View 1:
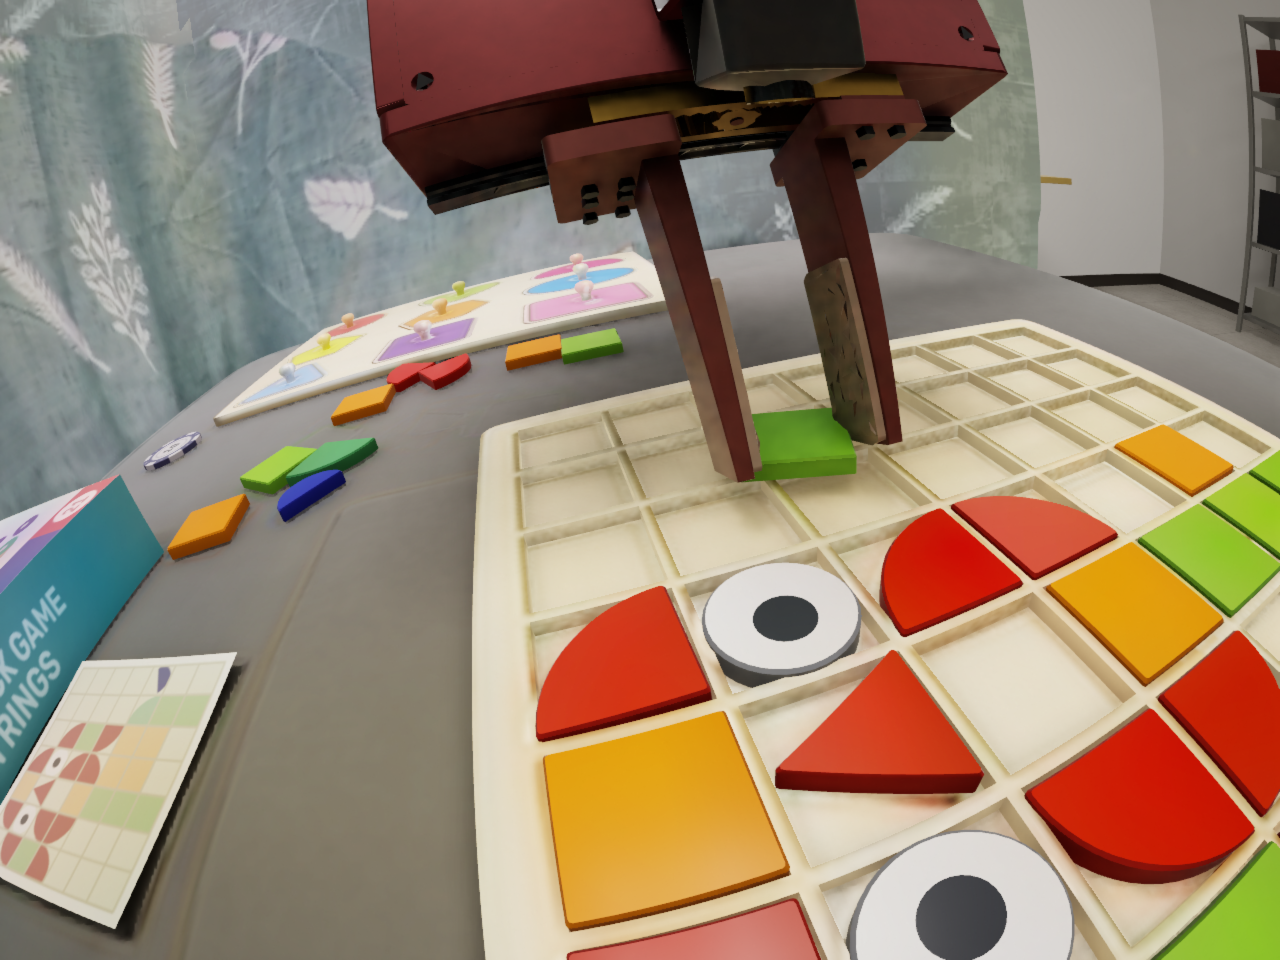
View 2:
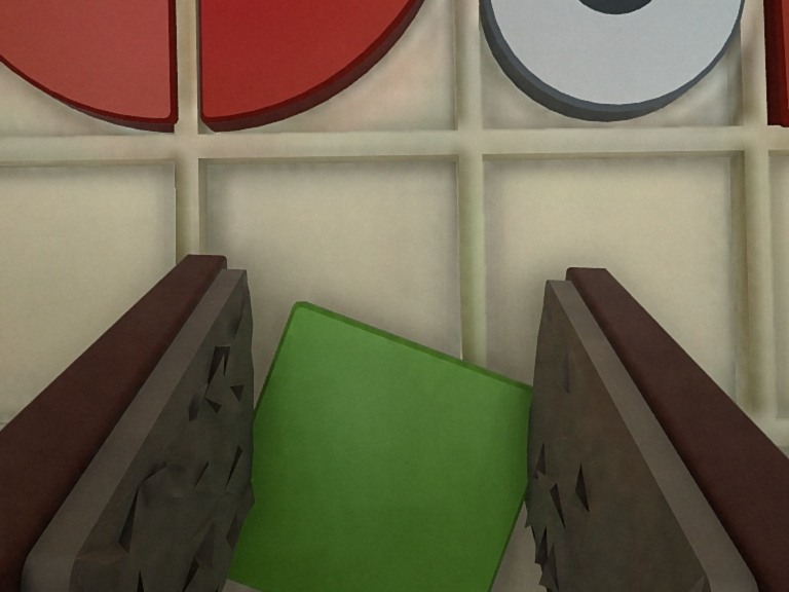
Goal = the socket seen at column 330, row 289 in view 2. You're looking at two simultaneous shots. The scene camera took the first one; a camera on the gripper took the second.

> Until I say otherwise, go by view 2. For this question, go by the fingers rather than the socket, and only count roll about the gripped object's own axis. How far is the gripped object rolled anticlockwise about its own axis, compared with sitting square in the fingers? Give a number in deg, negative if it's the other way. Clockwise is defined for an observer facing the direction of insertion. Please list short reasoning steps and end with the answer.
Across its leading end, its midline runs from (253, 425) to (506, 520)
Square in the fingers, that would run from (244, 468) to (514, 477)
So it's rolled about 19° clockwise
=> -19
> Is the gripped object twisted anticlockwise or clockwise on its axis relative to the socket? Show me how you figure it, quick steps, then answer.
Across its leading end, its midline runs from (253, 425) to (506, 520)
Matched to the socket, that would run from (244, 475) to (514, 471)
So it's rolled about 21° clockwise
=> clockwise
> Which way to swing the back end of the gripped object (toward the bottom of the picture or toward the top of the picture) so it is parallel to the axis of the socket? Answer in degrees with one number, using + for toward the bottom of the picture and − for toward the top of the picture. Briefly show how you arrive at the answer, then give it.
Leading end at (379, 473)
10 mm back along its center line: (377, 499)
If it were straight, that would be at (375, 497)
The difference has a component of 2.1 px toward the bottom of the picture
At about 12.02 px/mm, that's 2.1 / 12.02 = 0.2 mm
Its back end leans asin(0.2 / 10) = 1° that way, so its leading end points toward the top of the picture
=> -1
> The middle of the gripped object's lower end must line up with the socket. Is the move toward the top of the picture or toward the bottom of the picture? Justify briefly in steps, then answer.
Leading end at (379, 473), socket at (330, 289)
Gap along the axis ≈ 1.7 mm
Pushed straight in, it lands at (380, 469)
Its miss has a component of 179.6 px toward the bottom of the picture
Scale that way ≈ 10.11 px/mm
Offset = 179.6 / 10.11 = 17.8 mm
=> up
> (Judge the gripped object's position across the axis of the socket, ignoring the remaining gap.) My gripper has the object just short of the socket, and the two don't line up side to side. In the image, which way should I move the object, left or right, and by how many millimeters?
Left, 5.0 mm
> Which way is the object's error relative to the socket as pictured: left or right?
Right
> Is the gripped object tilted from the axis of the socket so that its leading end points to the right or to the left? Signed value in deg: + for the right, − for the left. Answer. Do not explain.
-1
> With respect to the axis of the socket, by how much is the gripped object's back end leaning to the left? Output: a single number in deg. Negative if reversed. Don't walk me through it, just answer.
-1
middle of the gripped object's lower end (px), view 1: (794, 450)
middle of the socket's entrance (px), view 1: (848, 487)
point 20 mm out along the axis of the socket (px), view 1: (849, 401)
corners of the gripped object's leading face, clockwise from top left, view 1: (740, 430), (841, 422), (857, 473), (738, 482)
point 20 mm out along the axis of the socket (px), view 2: (303, 280)
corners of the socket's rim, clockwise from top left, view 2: (197, 157), (460, 152), (464, 424), (199, 427)
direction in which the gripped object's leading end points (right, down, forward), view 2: [0.00, 0.01, 1.00]
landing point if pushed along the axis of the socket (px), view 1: (794, 456)
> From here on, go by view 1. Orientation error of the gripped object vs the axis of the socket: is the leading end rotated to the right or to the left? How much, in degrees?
right, 1°
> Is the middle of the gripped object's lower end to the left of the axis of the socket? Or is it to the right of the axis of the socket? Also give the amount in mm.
left, 12.2 mm
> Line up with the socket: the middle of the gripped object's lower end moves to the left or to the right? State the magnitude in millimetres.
right, 12.2 mm
